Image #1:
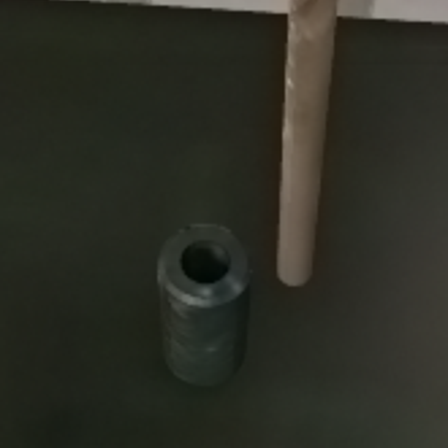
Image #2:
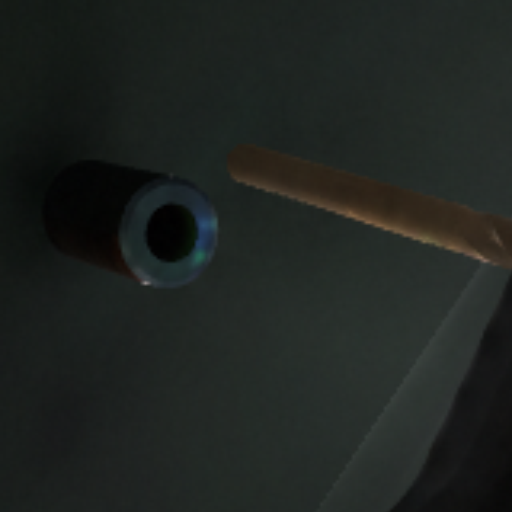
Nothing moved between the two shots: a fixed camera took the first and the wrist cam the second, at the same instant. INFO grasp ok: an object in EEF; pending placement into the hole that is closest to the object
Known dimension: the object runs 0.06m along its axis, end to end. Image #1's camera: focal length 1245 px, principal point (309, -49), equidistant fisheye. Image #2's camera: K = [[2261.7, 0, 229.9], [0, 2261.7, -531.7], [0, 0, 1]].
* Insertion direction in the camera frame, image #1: [-0.07, 0.67, 0.74]
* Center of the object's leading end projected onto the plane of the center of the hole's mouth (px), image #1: (294, 274)
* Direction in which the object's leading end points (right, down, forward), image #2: [-0.40, 0.15, 0.90]
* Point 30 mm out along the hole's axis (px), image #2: (404, 295)
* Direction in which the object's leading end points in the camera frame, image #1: [-0.04, 0.65, 0.76]
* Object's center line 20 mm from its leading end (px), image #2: (394, 209)

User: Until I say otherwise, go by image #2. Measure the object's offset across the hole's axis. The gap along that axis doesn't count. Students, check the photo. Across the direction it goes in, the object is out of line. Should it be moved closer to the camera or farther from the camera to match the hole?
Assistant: Closer

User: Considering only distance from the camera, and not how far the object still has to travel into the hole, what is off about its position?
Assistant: It is too far from the camera
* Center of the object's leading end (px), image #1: (294, 272)
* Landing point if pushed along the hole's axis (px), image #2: (240, 161)
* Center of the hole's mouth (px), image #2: (171, 233)
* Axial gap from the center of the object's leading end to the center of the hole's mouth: 0.3 mm

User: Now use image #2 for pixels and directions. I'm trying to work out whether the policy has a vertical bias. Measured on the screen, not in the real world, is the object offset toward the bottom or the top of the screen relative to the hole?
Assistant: Top

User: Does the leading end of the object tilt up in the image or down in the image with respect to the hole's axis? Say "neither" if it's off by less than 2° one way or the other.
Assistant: Up

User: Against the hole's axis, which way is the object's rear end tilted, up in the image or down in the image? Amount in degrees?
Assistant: 3° down
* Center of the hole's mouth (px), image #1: (205, 261)
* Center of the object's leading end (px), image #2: (242, 161)

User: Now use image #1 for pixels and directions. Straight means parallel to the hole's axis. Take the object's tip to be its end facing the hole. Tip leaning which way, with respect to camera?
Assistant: Away from the camera.
